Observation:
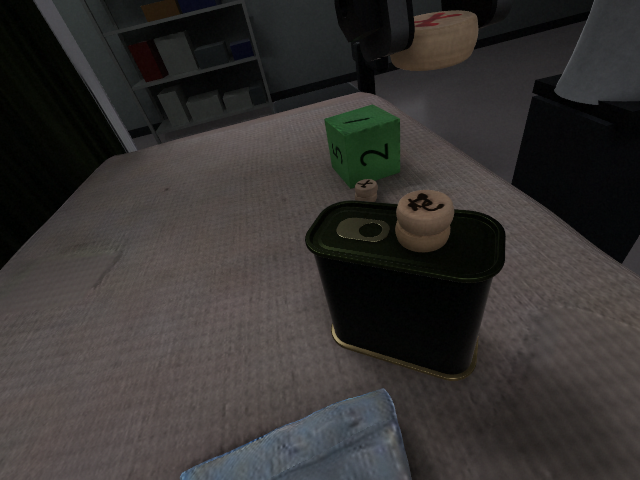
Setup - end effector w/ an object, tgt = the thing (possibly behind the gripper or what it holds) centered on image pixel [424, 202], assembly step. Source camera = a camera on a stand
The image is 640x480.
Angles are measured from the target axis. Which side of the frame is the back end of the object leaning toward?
Right
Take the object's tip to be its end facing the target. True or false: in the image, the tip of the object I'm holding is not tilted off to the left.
False
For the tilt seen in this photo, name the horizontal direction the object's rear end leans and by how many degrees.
Right, 2°
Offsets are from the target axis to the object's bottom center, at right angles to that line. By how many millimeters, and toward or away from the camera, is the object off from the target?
6.8 mm toward the camera.
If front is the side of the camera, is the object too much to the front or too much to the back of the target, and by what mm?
Too much to the front, 6.8 mm.
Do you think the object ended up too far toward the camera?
Yes
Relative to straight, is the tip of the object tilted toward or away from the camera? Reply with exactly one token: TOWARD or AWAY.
AWAY
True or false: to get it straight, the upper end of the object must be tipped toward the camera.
False
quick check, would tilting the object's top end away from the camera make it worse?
no
